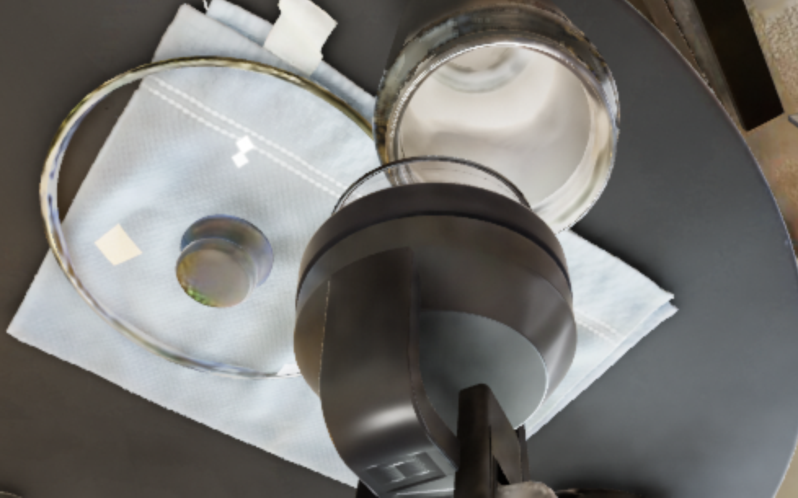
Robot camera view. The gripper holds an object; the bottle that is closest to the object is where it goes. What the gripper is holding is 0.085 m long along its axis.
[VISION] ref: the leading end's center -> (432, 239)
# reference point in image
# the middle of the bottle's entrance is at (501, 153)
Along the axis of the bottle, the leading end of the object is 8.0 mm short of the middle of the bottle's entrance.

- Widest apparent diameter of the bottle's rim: 220 px
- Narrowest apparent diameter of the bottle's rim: 198 px
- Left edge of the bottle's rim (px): (391, 161)
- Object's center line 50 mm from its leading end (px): (436, 369)
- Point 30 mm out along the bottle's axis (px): (510, 199)
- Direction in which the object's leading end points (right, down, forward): [-0.04, -0.57, 0.82]
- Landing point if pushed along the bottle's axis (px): (432, 226)
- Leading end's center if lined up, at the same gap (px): (503, 164)
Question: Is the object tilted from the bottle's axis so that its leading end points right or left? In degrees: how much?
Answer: Left, 1.3°
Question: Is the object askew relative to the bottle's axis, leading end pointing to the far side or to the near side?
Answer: Near side
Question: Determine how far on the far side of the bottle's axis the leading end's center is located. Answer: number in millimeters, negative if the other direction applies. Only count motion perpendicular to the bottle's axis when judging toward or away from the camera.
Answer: 25.2
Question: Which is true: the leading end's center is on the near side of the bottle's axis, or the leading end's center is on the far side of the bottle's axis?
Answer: Far side
